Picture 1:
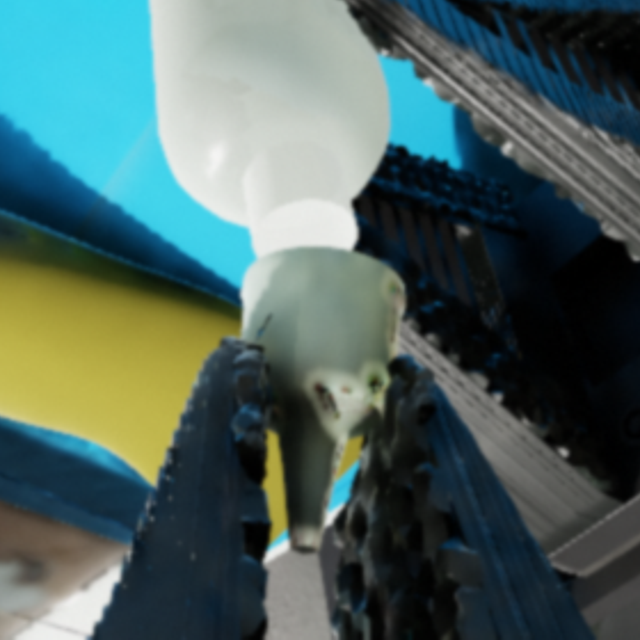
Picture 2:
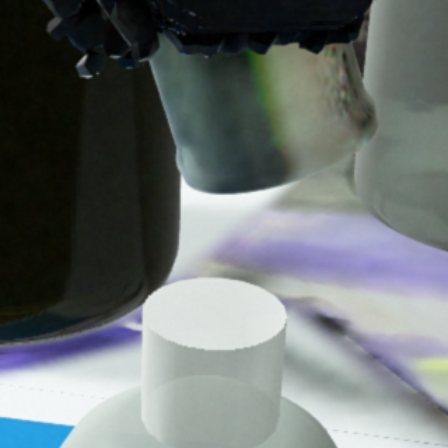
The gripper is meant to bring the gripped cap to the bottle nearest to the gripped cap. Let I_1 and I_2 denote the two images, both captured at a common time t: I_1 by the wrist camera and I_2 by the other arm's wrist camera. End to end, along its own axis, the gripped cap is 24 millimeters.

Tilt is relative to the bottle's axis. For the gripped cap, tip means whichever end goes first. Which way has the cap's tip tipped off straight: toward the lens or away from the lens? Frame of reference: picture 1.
Toward the lens, by 13°.
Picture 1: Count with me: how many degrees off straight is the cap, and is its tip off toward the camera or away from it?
13 degrees, toward the camera.
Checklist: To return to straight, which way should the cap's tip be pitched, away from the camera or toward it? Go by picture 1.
The tip should be pitched 13° away from the camera.
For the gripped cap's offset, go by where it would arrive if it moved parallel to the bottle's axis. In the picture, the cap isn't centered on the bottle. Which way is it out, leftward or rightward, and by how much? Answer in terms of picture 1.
Rightward, 1 mm
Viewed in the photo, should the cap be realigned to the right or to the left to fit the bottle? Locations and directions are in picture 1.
Left
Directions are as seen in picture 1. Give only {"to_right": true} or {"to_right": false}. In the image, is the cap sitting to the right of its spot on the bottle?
{"to_right": true}
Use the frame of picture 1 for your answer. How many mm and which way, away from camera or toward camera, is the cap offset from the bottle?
5 mm toward the camera.
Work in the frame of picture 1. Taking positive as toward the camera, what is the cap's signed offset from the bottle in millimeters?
+5 mm
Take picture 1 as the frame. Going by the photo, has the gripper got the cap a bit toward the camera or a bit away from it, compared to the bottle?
A bit toward the camera, 5 mm.
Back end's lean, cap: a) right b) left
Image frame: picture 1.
b
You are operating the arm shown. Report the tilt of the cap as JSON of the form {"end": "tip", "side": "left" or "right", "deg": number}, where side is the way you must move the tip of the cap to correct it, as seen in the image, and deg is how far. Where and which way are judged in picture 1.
{"end": "tip", "side": "left", "deg": 14}
